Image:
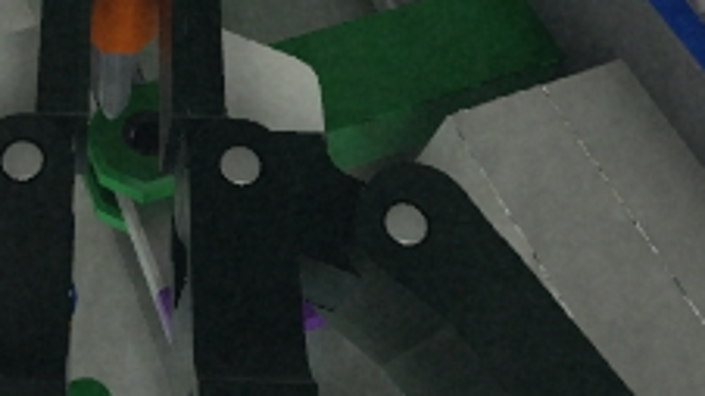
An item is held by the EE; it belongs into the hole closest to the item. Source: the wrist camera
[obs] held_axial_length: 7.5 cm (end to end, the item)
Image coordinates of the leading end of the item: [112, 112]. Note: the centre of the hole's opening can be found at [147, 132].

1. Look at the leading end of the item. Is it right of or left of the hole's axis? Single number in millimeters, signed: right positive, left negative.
-8

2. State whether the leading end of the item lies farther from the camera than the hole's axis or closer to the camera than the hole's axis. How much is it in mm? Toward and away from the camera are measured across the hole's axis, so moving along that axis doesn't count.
3 mm closer
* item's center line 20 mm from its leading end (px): [116, 60]
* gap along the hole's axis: 12 mm
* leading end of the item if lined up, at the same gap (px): [152, 104]
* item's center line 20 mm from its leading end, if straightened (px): [118, 60]
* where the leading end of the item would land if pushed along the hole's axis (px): [109, 140]
